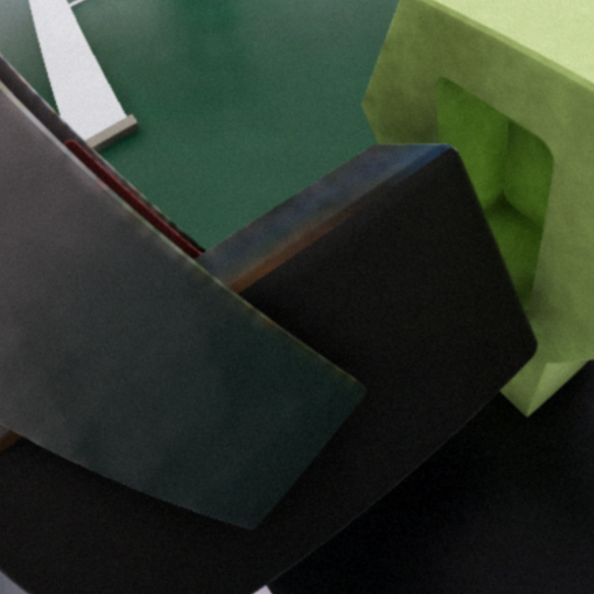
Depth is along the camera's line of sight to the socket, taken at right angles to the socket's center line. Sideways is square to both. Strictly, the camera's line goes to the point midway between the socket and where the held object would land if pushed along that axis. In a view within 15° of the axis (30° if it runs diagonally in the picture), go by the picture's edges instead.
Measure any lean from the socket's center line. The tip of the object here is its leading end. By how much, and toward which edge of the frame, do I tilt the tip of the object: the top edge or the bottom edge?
4° toward the bottom edge
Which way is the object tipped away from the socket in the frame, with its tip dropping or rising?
rising
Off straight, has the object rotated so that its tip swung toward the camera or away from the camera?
Away from the camera
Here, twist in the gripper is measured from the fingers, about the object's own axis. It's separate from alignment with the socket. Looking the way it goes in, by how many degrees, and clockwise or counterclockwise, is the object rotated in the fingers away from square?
It's rotated 8° counterclockwise away from square.
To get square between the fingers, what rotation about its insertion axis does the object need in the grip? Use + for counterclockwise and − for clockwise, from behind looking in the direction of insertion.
-8°
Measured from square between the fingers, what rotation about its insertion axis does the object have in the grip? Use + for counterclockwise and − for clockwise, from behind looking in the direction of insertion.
8°
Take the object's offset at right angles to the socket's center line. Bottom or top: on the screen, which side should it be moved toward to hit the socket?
top
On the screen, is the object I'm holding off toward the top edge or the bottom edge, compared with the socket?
bottom
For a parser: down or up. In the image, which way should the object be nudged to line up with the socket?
up
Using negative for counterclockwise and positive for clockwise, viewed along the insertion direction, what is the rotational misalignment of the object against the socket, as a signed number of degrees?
-31°
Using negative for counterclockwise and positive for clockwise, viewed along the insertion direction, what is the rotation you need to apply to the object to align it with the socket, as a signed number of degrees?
+31°
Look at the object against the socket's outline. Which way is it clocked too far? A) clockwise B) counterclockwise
B
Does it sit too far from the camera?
Yes.
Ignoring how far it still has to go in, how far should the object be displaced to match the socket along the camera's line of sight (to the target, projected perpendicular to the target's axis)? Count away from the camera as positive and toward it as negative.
-2.5 mm
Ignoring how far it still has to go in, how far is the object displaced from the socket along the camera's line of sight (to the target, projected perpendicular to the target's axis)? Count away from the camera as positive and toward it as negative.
+2.5 mm
